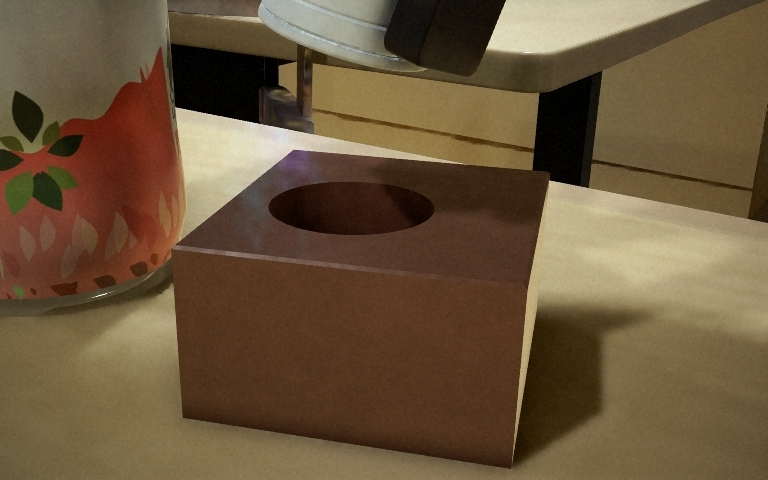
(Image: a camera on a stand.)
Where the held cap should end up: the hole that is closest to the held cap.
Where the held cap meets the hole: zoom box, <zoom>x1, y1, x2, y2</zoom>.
<zoom>180, 0, 550, 370</zoom>
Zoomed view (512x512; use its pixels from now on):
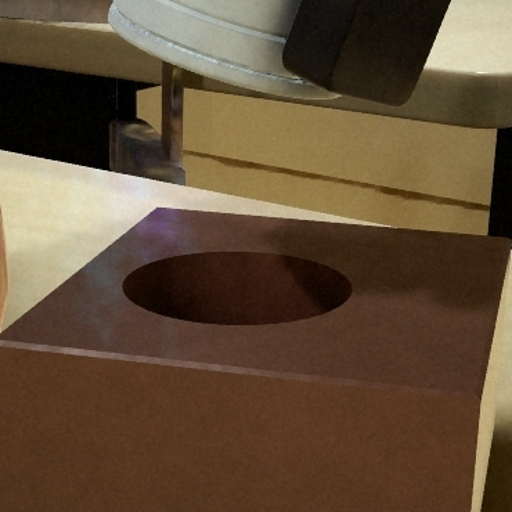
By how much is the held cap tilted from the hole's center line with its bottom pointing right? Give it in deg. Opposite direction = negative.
-15
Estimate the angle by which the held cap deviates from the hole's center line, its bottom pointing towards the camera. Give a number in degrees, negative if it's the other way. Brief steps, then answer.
If it were straight, the held cap would be seen about 81° from end-on
It's seen about 78° from end-on
Its rear end leans 81 - 78 = 3° towards the camera, so its bottom points away from the camera
Final answer: -3
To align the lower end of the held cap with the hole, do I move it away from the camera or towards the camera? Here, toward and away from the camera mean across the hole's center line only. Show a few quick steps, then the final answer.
Bottom at (228, 56), hole at (237, 285)
Gap along the axis ≈ 33.0 mm
Pushed straight in, it lands at (226, 298)
Its miss has a component of 13.6 px towards the camera
Scale that way ≈ 2.38 px/mm
Offset = 13.6 / 2.38 = 5.7 mm
Final answer: Away
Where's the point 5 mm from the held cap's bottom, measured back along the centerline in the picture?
(239, 18)
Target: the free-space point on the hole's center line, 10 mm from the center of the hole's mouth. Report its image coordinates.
(238, 217)
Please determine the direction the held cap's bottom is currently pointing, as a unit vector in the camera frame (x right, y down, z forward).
[-0.29, 0.87, 0.40]
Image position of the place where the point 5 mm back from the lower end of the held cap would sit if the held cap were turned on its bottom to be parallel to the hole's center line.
(228, 16)
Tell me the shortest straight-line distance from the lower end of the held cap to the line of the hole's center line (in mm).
5.9 mm
